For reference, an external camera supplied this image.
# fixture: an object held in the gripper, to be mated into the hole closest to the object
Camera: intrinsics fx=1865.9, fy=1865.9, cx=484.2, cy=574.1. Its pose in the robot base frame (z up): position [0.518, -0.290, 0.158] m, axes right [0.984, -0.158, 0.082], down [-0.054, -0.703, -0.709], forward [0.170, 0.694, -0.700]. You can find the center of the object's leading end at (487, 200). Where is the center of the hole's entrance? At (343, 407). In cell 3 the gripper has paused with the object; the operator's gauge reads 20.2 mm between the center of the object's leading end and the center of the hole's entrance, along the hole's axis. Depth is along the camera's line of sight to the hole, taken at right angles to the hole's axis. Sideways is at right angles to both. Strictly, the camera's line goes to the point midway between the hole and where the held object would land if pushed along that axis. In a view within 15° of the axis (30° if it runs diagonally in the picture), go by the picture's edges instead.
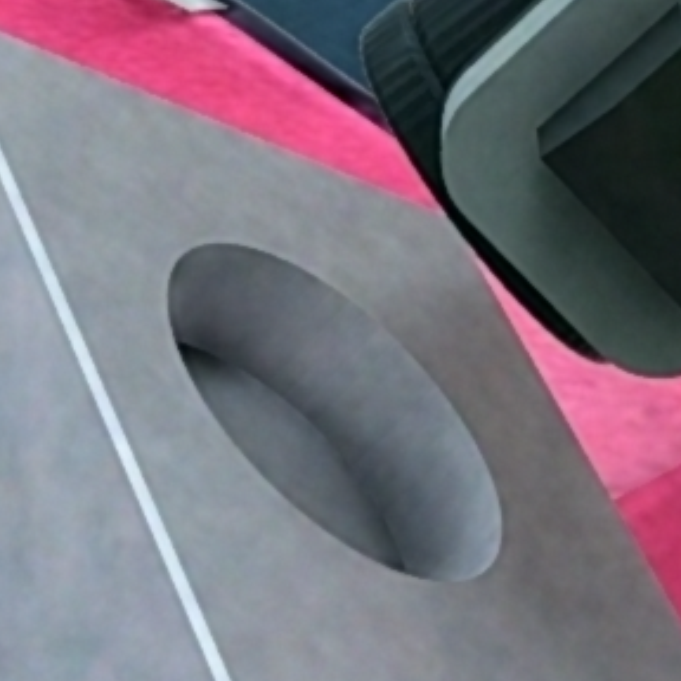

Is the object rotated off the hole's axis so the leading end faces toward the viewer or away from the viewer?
toward

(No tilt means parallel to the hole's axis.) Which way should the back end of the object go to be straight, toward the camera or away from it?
Toward the camera, by 7°.

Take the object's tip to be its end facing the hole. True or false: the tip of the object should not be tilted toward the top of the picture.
True

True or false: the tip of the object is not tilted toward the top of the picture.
False

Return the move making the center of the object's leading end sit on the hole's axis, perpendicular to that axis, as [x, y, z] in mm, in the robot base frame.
[3.1, 0.4, -2.4]

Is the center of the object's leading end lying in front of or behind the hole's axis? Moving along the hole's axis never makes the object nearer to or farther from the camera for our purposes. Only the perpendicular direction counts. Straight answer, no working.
in front

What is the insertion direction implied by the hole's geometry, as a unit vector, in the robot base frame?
[-0.62, 0.00, -0.79]

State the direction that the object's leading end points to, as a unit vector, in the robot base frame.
[-0.75, -0.04, -0.66]

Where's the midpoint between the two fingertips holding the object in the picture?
(601, 102)

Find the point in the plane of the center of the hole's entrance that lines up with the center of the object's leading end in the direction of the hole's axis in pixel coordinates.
(302, 387)

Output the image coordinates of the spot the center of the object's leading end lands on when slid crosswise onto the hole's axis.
(527, 226)

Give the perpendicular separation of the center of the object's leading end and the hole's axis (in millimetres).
4.0
